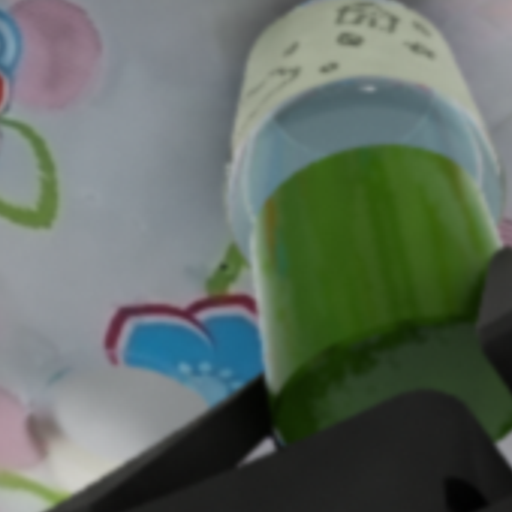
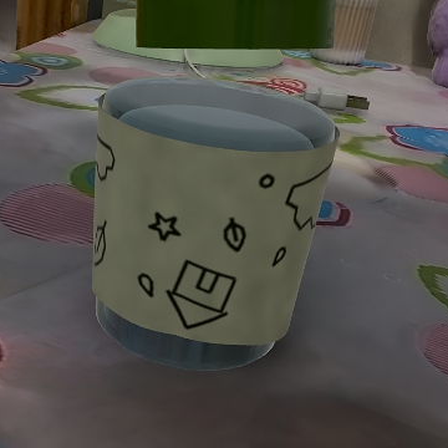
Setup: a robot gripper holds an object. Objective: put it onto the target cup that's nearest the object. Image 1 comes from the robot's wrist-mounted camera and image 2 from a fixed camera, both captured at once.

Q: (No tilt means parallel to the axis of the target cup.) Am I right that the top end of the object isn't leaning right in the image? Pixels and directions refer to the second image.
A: Yes
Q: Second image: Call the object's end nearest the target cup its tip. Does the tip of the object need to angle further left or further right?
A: Further left
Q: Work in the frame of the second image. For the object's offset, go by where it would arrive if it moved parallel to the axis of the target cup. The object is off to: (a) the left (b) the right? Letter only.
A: b
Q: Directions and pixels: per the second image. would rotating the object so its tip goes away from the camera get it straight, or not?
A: yes
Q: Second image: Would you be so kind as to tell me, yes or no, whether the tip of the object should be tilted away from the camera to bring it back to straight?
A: Yes
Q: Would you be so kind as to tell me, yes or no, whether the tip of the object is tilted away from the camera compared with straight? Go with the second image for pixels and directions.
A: No
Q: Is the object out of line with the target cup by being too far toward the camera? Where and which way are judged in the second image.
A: Yes
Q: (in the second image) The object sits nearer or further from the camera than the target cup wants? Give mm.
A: Nearer, 4 mm.
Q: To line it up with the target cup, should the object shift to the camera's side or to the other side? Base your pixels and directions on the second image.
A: the other side
